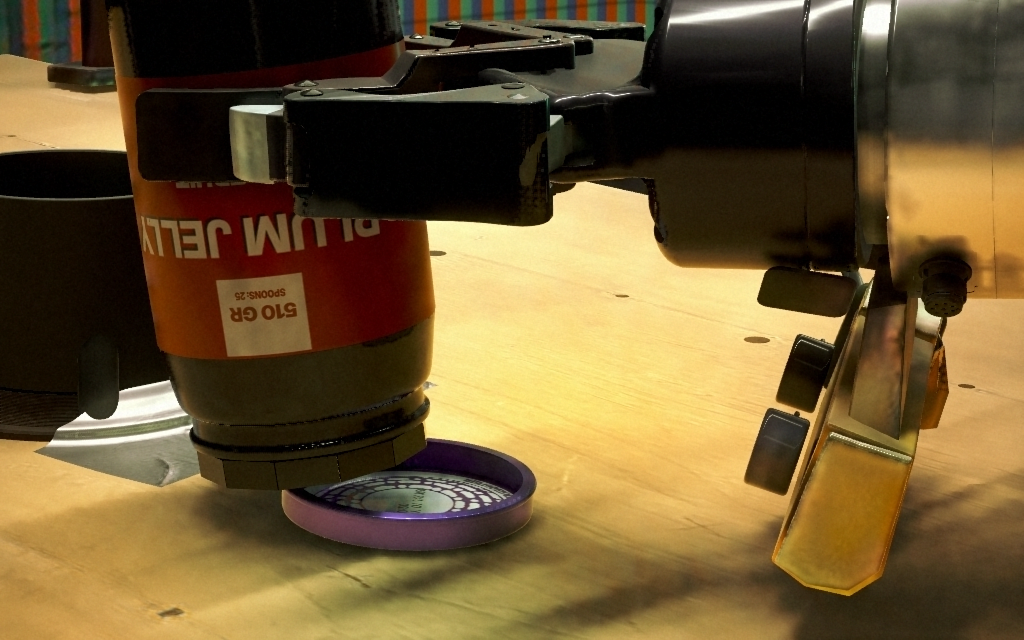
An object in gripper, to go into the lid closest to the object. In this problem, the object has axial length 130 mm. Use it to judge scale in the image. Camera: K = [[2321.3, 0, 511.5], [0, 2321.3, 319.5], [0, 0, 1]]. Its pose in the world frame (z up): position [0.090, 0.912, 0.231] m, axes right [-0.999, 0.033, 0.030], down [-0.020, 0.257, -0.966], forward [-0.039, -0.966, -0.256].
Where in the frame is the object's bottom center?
(315, 455)
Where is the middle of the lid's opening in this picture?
(408, 476)
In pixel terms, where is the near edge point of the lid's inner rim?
(410, 515)
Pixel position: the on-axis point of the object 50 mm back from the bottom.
(289, 266)
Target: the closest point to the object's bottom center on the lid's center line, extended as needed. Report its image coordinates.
(408, 455)
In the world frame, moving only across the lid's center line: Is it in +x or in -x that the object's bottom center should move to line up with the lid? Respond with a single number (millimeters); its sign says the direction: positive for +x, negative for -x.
-24.1
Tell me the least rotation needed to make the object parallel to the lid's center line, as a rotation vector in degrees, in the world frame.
[-2, -8, 0]
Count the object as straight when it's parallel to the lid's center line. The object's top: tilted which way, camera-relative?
Away from the camera.
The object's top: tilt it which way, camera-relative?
Toward the camera.
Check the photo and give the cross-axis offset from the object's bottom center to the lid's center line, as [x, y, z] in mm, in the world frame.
[-24.1, -0.9, 0.0]
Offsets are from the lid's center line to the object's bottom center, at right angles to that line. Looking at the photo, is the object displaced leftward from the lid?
Yes
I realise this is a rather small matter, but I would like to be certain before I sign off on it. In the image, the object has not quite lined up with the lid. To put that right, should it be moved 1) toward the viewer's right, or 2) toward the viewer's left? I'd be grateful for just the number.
1
